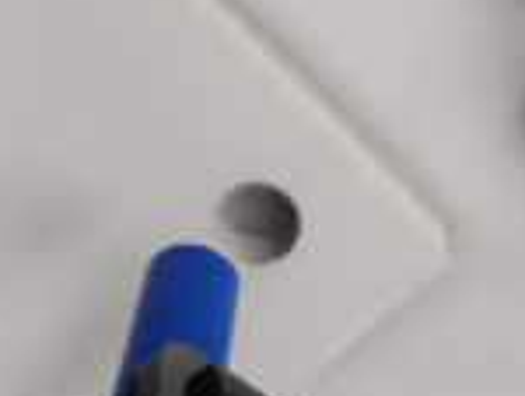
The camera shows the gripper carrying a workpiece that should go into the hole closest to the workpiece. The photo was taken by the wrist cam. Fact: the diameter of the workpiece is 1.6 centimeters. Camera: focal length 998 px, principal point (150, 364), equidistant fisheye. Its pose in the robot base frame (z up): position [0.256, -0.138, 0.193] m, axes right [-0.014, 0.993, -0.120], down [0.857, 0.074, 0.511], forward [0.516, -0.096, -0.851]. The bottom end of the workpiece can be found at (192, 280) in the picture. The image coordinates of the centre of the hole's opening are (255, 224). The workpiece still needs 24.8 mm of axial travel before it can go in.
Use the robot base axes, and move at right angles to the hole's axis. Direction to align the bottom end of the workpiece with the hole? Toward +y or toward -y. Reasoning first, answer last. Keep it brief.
Move to the right ≈ 9.7 mm, along [0.07, 1.00, 0.00]
Move away from the viewer ≈ -1.0 mm, along [1.00, -0.07, 0.00]
y: 9.7 × 1.0 + -1.0 × -0.07 = 9.8 mm
Answer: +y

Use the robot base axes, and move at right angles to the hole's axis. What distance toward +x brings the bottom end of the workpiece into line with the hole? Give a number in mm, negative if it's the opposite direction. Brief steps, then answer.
Move to the right ≈ 9.7 mm, along [0.07, 1.00, 0.00]
Move away from the viewer ≈ -1.0 mm, along [1.00, -0.07, 0.00]
x: 9.7 × 0.07 + -1.0 × 1.0 = -0.3 mm
Answer: -0.3

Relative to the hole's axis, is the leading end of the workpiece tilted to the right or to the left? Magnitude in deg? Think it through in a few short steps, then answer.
Leading end at (192, 280)
10 mm back along its center line: (184, 320)
If it were straight, that would be at (187, 308)
The difference has a component of 1.8 px to the left
At about 6.32 px/mm, that's 1.8 / 6.32 = 0.3 mm
Its back end leans asin(0.3 / 10) = 2° that way, so its leading end points to the right
Answer: right, 2°

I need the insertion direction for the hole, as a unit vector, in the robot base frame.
[0.00, 0.00, -1.00]

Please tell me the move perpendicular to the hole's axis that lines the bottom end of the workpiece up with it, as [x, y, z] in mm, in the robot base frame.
[-0.4, 9.7, 0.0]

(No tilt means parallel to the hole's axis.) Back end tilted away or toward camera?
away

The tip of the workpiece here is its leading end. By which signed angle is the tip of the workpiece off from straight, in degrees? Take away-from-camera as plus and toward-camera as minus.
-14°

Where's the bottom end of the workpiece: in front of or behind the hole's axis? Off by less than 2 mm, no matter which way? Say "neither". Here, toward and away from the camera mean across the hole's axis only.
neither

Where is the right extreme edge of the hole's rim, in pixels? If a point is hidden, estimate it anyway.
(299, 231)

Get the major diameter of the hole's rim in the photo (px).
89 px

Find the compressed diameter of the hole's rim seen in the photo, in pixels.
82 px

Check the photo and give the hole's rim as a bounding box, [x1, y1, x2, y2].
[210, 183, 299, 265]

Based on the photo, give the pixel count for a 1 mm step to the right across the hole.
5.3

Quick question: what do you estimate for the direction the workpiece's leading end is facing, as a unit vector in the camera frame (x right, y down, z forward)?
[0.16, -0.69, 0.70]

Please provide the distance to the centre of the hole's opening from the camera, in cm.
18.8 cm

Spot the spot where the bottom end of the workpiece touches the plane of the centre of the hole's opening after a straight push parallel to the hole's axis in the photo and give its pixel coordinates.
(203, 223)
